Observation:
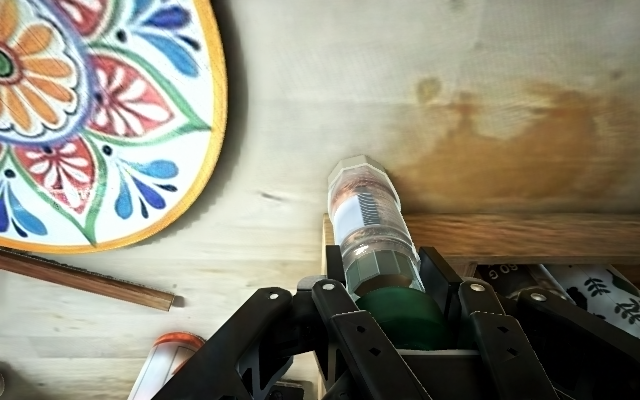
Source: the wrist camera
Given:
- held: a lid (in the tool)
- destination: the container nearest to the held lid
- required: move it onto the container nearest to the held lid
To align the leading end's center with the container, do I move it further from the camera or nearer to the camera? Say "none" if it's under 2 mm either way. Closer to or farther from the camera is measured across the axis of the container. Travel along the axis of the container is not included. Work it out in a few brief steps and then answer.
Leading end at [392, 324], container at [386, 300]
Gap along the axis ≈ 14.9 mm
Pushed straight on, it lands at [385, 296]
Its miss has a component of 4.2 px nearer to the camera
Scale that way ≈ 1.57 px/mm
Offset = 4.2 / 1.57 = 2.7 mm
So: Further

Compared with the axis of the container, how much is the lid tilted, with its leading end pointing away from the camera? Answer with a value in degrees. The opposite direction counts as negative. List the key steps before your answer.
If it were straight, the lid would be seen about 53° from end-on
It's seen about 48° from end-on
Its rear end leans 53 - 48 = 5° nearer to the camera, so its leading end points further from the camera
So: 5

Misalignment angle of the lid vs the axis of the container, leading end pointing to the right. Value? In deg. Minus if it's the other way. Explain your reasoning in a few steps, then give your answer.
Leading end at [392, 324]
10 mm back along its center line: [397, 344]
If it were straight, that would be at [397, 346]
The difference has a component of 0.2 px to the left
At about 2.68 px/mm, that's 0.2 / 2.68 = 0.1 mm
Its rear end leans asin(0.1 / 10) = 1° that way, so its leading end points to the right
So: 1

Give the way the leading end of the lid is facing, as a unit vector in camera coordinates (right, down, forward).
[0.00, -0.45, 0.89]

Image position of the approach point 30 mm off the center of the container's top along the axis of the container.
[402, 363]

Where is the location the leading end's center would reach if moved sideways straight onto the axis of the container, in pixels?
[393, 328]
